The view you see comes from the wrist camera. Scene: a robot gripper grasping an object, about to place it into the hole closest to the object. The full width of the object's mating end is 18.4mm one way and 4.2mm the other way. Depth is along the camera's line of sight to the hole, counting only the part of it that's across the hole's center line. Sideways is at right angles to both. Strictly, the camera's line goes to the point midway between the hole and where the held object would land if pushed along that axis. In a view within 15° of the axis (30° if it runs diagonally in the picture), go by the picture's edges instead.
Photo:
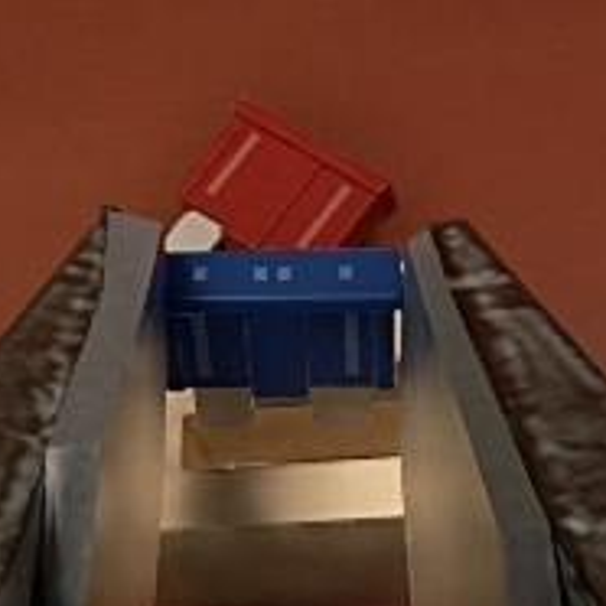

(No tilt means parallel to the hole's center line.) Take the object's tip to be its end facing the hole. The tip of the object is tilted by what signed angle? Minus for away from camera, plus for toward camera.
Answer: +8°
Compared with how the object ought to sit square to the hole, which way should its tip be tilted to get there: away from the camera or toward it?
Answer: Away from the camera
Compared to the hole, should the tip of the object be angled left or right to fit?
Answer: Right.
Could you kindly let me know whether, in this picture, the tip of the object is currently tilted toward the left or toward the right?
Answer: The tip is tilted toward the left.
